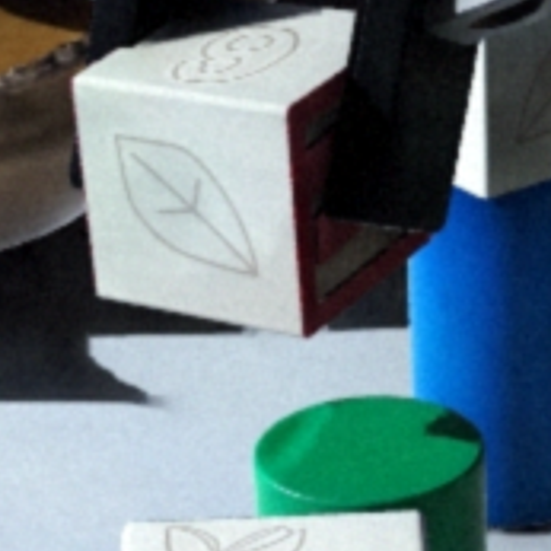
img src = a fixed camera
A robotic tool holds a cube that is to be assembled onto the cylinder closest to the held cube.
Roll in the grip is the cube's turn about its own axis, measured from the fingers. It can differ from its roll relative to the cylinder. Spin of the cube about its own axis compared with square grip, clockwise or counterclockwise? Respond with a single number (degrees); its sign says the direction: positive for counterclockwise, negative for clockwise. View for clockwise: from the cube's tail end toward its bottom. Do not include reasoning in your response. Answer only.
-5

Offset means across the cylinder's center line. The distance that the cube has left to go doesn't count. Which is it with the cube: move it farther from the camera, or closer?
Move it closer to the camera, 6.4 mm.
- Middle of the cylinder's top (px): (368, 446)
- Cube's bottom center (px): (264, 271)
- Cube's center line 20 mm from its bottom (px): (252, 124)
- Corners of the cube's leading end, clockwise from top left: (96, 299), (224, 207), (433, 243), (307, 343)
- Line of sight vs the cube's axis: 64 degrees
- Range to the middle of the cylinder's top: 35.1 cm
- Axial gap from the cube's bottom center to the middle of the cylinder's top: 22.1 mm
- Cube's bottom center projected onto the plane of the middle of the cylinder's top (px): (271, 427)
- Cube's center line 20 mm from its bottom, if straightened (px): (256, 122)
